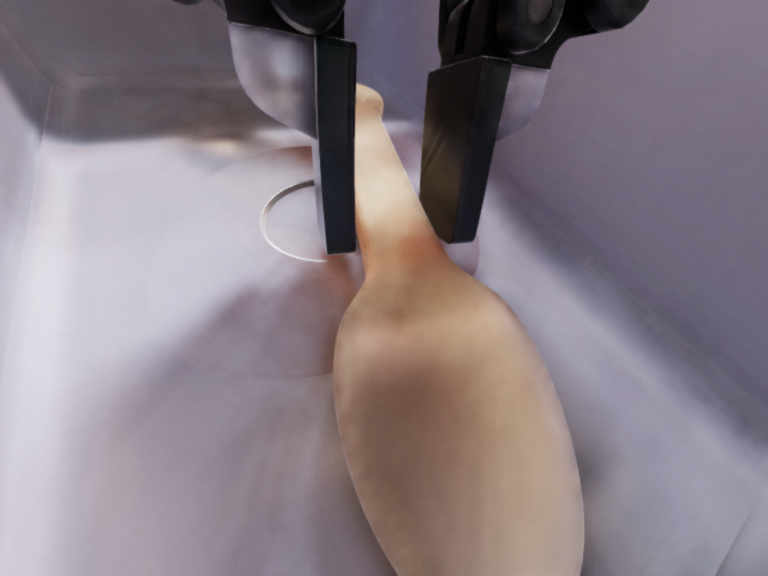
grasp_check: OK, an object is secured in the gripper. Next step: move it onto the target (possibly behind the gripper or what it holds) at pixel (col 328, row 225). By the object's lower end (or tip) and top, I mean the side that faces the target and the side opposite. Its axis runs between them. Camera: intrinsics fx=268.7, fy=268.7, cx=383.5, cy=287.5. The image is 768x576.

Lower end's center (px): [392, 226]
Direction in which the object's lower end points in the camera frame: [-0.15, 0.56, 0.81]
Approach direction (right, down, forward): [-0.16, 0.57, 0.81]
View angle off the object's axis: 49°
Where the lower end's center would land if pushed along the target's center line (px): [390, 232]
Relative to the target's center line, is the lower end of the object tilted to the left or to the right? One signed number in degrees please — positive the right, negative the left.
0
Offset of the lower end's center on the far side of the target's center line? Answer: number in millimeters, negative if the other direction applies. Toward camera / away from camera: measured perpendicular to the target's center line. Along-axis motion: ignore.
+1
